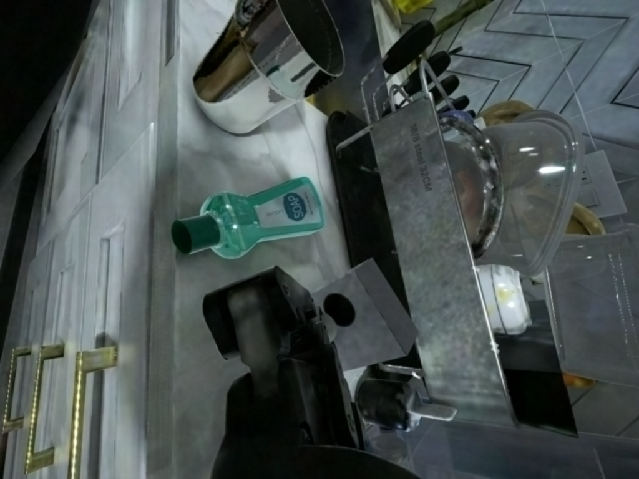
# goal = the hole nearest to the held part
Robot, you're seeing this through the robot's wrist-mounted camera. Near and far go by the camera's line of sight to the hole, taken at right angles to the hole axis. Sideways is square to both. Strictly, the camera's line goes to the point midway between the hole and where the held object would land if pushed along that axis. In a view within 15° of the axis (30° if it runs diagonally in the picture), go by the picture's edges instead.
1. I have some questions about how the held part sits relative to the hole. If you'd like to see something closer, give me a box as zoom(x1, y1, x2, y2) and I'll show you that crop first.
zoom(280, 270, 380, 370)
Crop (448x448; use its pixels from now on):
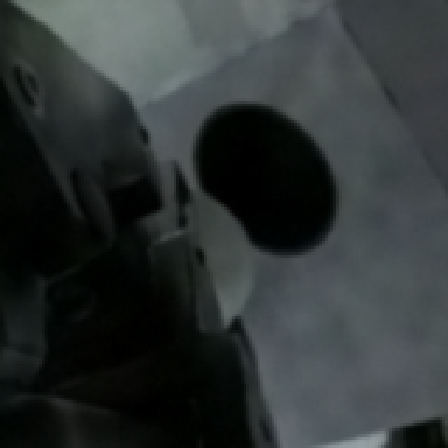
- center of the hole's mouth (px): (262, 179)
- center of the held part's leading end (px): (191, 249)
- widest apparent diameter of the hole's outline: 155 px
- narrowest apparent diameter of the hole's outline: 113 px
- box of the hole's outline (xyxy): [199, 109, 331, 249]
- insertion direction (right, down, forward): [0.55, -0.25, 0.80]
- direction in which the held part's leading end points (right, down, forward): [0.46, -0.29, 0.84]
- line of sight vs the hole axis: 42°
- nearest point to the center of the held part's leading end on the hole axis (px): (225, 214)
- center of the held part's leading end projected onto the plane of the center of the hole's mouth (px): (229, 214)
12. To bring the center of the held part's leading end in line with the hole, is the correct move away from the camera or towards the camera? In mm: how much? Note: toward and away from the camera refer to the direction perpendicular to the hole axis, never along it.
11 mm towards
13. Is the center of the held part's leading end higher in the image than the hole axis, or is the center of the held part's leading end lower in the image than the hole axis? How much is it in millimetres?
0 mm
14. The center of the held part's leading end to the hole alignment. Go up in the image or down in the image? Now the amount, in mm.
0 mm
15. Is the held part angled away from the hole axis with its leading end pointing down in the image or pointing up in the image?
up
